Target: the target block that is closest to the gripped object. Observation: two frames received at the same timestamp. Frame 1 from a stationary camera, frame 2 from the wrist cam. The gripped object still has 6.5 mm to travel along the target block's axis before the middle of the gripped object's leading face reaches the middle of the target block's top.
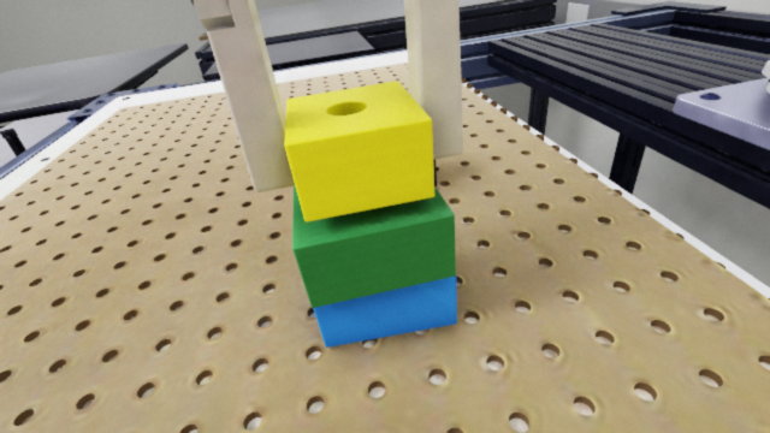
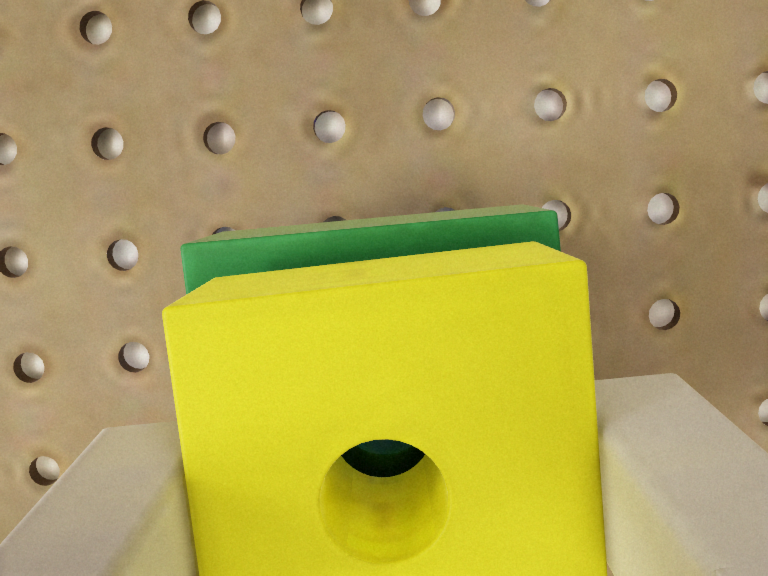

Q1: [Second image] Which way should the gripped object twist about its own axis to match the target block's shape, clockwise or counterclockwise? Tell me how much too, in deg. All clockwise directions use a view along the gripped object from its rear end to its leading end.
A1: 1° clockwise

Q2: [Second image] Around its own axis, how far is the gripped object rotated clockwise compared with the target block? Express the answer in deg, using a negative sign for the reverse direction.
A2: -1

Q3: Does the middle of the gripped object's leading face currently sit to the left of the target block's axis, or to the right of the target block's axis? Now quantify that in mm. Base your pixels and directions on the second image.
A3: 0 mm
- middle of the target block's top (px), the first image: (363, 191)
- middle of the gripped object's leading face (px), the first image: (361, 177)
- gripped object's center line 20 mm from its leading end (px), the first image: (354, 132)
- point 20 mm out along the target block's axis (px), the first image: (355, 148)
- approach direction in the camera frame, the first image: [0.12, 0.82, 0.56]
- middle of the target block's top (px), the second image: (390, 416)
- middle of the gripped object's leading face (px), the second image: (392, 428)
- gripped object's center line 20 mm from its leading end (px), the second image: (395, 472)
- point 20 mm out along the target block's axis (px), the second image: (390, 456)
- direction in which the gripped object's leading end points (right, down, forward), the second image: [-0.01, -0.13, 0.99]
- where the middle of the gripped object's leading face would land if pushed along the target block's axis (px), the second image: (392, 416)
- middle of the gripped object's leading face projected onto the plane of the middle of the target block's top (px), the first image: (363, 190)
